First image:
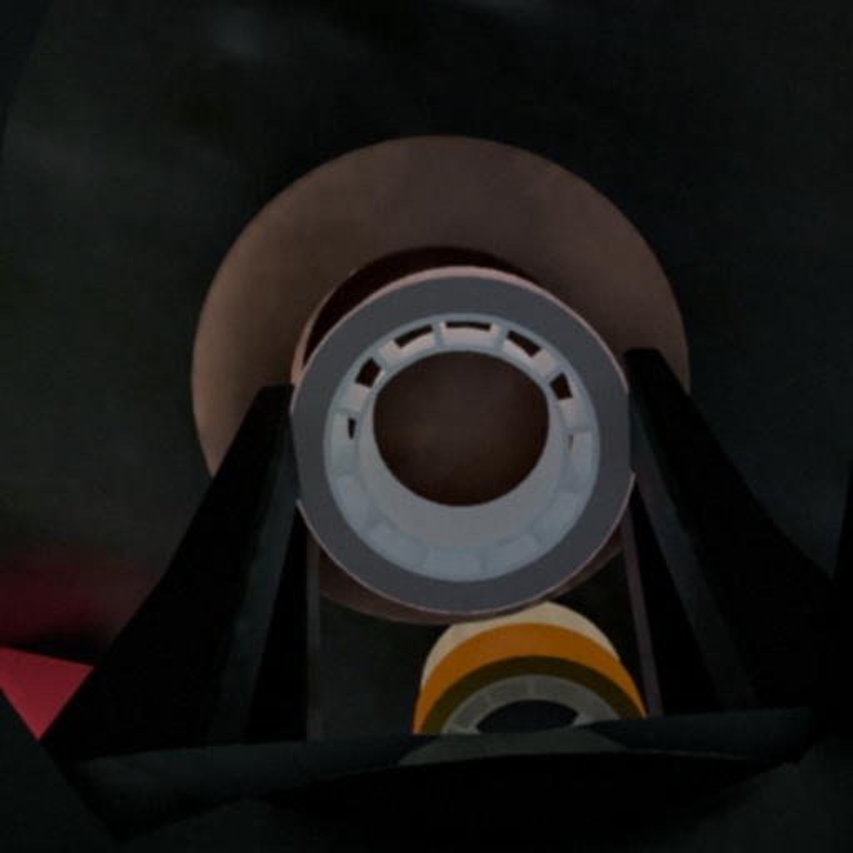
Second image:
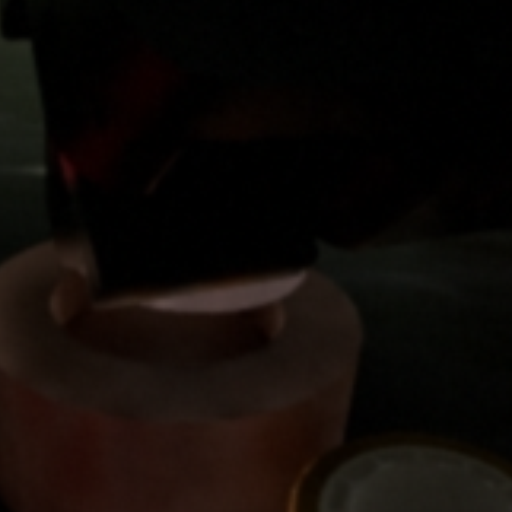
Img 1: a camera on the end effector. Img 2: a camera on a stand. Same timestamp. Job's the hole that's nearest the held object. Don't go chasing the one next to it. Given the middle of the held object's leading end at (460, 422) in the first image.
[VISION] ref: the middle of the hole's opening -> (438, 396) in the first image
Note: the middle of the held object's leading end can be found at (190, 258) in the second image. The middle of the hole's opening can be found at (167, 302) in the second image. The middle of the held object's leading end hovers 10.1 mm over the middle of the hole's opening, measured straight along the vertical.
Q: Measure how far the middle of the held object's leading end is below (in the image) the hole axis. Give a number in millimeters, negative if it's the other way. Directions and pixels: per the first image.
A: 1.8
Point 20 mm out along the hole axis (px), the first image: (435, 425)
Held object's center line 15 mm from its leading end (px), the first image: (460, 447)
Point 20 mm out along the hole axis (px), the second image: (173, 207)
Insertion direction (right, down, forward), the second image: [-0.13, 0.92, 0.37]
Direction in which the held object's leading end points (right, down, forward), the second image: [-0.12, 0.92, 0.36]
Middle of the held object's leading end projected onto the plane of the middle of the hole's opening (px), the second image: (186, 304)
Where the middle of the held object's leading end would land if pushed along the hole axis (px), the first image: (460, 407)
